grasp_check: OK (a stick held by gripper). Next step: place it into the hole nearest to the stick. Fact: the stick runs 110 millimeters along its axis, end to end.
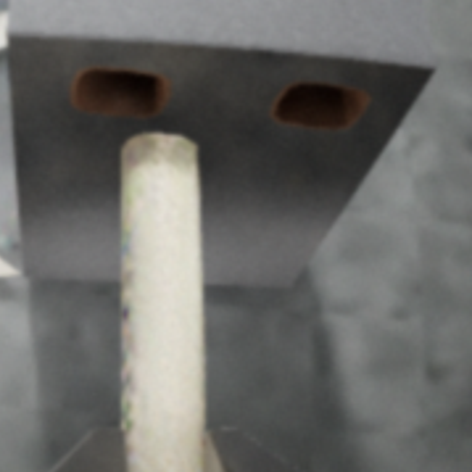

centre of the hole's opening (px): (120, 93)
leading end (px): (158, 143)
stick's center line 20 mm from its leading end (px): (160, 269)
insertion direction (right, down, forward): [0.01, -0.93, 0.37]
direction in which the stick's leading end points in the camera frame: [0.00, -0.96, 0.28]
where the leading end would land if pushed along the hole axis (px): (157, 99)
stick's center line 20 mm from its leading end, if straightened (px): (160, 264)

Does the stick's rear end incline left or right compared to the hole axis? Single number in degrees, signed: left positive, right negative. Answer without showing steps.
-0.4

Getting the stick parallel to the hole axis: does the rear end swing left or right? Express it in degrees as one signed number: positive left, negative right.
0.4

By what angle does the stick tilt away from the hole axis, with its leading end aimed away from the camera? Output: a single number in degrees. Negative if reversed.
-5.9

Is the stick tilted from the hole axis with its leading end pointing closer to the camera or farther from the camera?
closer
